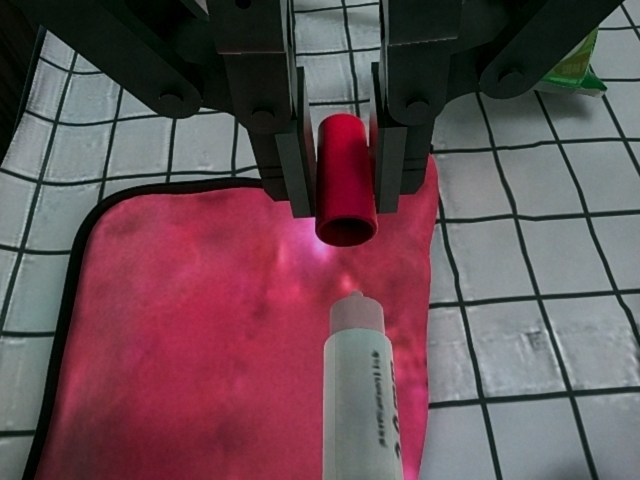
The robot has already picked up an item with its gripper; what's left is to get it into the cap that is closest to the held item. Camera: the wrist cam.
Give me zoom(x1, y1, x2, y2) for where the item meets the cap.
zoom(170, 90, 530, 450)
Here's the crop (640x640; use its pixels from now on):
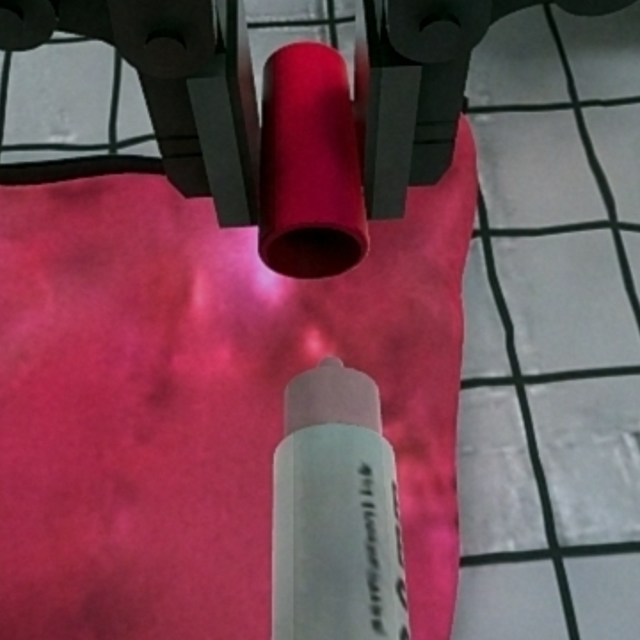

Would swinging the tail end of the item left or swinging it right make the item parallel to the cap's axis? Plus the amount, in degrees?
right, 1°

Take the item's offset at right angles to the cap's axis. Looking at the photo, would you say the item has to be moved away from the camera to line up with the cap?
Yes

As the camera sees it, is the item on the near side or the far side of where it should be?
the near side

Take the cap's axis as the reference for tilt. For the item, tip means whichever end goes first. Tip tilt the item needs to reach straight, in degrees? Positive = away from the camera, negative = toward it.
-12°
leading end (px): [329, 358]
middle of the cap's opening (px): [313, 253]
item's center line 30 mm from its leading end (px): [338, 565]
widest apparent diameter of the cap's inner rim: 94 px
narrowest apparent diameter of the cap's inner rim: 50 px
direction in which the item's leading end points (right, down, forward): [0.01, -0.73, 0.68]
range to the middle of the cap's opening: 14.2 cm
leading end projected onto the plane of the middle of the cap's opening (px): [323, 249]
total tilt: 12°
